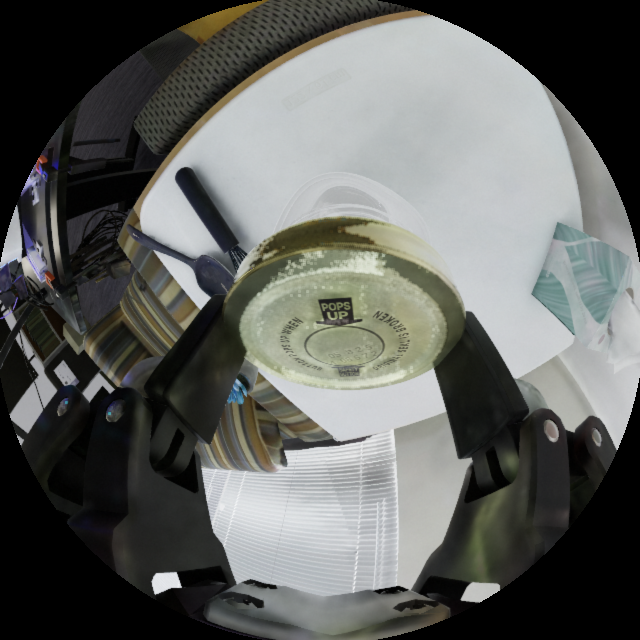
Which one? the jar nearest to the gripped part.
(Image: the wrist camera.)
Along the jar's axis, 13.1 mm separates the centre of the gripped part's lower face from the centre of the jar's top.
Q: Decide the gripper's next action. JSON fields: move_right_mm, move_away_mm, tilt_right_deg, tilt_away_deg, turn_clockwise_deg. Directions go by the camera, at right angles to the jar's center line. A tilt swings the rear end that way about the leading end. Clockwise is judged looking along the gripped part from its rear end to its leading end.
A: {"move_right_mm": 1.3, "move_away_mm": 0.0, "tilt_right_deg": -1, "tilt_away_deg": -19, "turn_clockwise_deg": 0}

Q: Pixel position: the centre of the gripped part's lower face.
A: (343, 318)

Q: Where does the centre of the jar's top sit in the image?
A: (348, 297)

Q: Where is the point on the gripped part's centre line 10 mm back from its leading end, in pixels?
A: (343, 348)

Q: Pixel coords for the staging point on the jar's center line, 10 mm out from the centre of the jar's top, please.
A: (348, 313)

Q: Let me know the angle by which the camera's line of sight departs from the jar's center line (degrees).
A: 28.0°

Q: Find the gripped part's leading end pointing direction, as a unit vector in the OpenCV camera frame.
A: [0.08, -0.80, 0.60]

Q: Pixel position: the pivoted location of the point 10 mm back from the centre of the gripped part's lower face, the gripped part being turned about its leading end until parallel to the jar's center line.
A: (343, 340)

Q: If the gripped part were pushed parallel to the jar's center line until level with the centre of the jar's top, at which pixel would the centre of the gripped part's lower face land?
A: (344, 297)

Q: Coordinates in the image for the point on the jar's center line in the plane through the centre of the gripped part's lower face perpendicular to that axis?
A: (348, 318)
